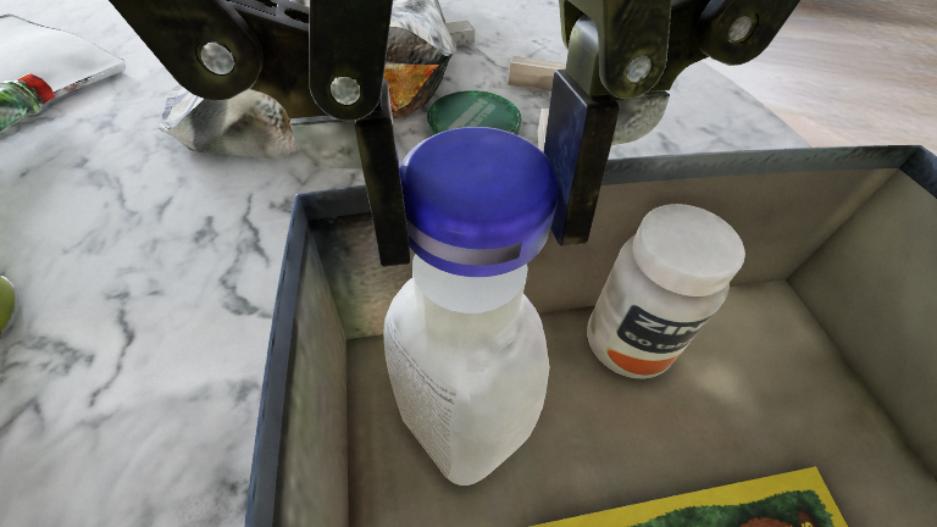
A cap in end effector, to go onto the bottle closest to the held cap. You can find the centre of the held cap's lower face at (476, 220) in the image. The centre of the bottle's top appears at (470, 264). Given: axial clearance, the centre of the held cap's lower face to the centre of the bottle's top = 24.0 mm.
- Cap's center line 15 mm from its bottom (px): (479, 178)
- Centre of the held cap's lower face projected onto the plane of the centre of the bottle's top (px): (472, 274)
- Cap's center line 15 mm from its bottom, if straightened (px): (478, 177)
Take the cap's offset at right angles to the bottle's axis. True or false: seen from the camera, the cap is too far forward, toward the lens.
True
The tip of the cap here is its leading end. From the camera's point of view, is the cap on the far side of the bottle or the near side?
The near side
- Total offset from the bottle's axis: 3.7 mm
